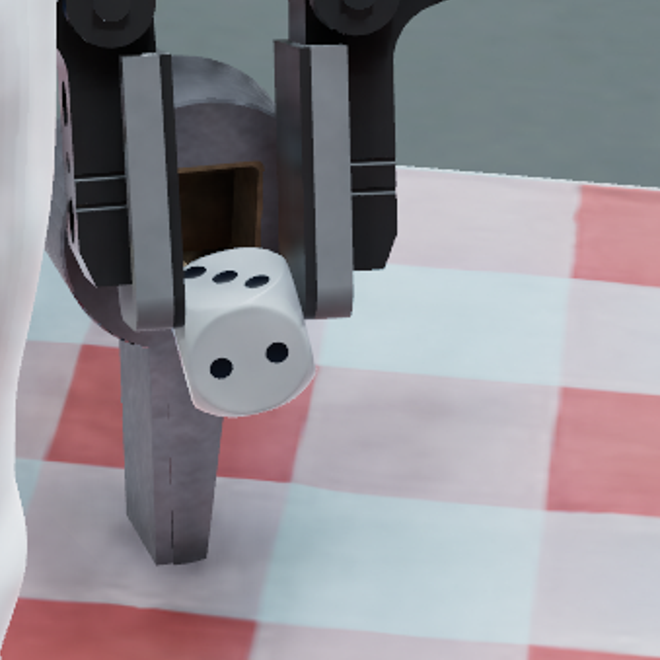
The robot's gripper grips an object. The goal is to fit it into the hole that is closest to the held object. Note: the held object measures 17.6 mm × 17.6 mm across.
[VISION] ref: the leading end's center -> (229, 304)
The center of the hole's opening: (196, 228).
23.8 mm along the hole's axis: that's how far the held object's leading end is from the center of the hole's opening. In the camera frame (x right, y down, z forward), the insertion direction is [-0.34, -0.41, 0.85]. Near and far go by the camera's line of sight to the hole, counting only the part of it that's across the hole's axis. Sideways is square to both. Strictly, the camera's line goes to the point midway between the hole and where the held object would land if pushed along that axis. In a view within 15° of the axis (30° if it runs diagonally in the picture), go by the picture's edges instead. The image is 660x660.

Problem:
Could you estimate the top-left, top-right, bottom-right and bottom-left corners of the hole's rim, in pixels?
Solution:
(138, 177), (258, 165), (253, 277), (134, 291)
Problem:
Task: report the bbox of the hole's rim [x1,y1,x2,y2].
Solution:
[134, 165, 258, 291]
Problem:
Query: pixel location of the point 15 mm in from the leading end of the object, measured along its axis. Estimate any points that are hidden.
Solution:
(246, 352)
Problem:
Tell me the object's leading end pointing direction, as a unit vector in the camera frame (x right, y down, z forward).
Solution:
[-0.18, -0.40, 0.90]
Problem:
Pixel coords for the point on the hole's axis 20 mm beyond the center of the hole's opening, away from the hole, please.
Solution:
(239, 288)
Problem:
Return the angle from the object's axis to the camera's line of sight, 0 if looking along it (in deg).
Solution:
27°
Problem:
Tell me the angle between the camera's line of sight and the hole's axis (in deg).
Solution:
32°
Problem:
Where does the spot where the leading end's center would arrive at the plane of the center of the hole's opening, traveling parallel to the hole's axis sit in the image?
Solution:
(179, 231)
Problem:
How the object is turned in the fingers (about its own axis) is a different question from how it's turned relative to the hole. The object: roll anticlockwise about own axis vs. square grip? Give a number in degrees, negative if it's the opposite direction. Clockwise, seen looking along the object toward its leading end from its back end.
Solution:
13
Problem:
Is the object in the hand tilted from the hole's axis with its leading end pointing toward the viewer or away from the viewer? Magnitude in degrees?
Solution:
Away, 6°
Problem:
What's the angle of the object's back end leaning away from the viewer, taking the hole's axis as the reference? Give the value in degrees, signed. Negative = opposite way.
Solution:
-6
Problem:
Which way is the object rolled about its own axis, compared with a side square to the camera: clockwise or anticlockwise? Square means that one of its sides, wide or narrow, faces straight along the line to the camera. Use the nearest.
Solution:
Clockwise
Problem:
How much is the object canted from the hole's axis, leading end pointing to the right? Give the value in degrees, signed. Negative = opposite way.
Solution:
7
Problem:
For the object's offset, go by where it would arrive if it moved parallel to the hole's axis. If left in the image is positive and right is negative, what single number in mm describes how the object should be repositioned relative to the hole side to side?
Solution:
-2 mm
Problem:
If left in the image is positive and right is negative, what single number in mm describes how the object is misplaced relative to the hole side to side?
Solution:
+2 mm
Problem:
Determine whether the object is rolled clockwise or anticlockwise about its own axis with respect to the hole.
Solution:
Anticlockwise
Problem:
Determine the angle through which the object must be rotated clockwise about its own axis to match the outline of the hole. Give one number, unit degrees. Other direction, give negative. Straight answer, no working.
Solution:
15
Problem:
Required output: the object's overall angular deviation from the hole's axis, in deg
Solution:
10°
